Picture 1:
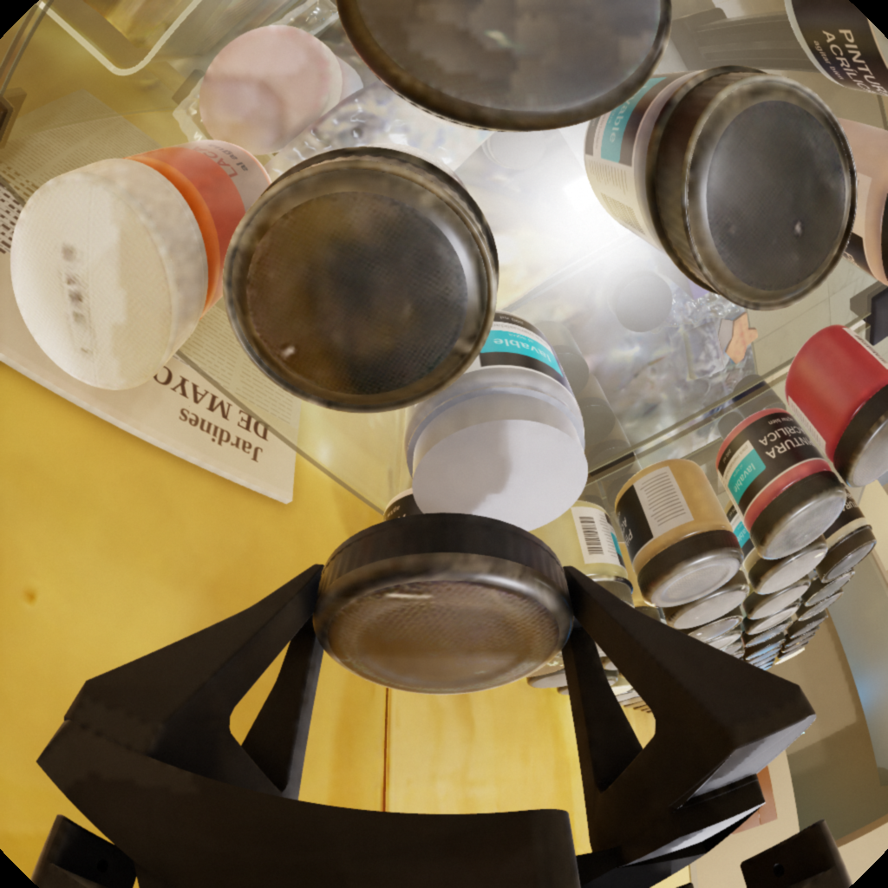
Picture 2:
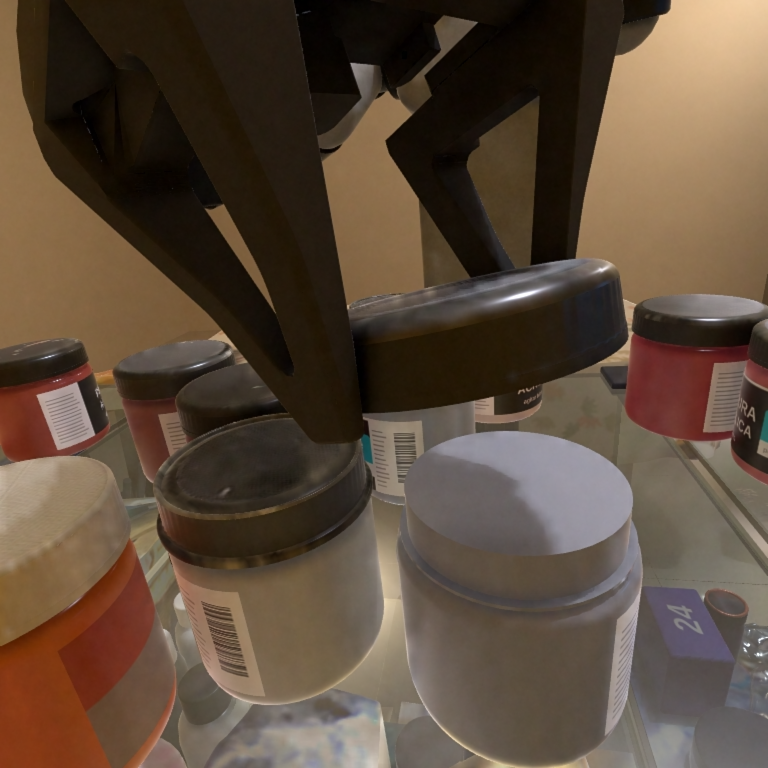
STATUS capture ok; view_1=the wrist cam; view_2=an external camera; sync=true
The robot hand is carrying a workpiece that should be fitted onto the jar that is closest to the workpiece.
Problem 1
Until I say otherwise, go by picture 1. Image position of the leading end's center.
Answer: (443, 602)
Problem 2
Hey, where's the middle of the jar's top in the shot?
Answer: (501, 487)
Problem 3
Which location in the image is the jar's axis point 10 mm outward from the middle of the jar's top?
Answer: (504, 511)
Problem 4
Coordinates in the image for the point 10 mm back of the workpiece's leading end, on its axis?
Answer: (443, 632)
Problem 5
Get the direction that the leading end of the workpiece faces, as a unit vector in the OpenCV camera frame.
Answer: [-0.01, -0.54, 0.84]
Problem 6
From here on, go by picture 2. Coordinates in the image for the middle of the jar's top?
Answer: (511, 480)
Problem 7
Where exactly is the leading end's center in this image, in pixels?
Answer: (458, 358)
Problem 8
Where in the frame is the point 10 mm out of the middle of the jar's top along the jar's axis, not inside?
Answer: (511, 449)
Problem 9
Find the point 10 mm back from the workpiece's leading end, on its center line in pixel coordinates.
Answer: (449, 315)
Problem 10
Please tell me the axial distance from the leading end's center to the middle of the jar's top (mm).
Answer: 42.2
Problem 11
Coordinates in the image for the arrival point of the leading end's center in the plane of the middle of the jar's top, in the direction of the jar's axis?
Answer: (464, 514)
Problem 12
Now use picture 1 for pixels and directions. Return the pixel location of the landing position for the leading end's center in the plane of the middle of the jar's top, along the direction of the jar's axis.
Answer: (440, 488)
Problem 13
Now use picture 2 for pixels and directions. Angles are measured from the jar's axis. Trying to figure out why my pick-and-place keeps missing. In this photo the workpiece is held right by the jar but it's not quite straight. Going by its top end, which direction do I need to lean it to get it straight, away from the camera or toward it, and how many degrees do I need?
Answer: Toward the camera, 6°
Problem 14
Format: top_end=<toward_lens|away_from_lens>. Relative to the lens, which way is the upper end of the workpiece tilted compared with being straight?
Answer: top_end=away_from_lens
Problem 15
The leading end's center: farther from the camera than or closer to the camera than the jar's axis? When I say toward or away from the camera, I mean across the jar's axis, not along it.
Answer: Closer
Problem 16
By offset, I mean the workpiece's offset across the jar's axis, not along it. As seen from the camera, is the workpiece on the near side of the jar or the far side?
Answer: near
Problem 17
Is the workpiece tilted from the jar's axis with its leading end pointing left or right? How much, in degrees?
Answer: 9° right
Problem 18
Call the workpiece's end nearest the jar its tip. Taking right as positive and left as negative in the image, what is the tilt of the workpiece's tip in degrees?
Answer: 9°
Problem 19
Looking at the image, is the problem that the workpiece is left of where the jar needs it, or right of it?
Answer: It's left of it.
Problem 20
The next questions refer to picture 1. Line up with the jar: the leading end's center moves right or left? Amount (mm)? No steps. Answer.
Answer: 20.6 mm right
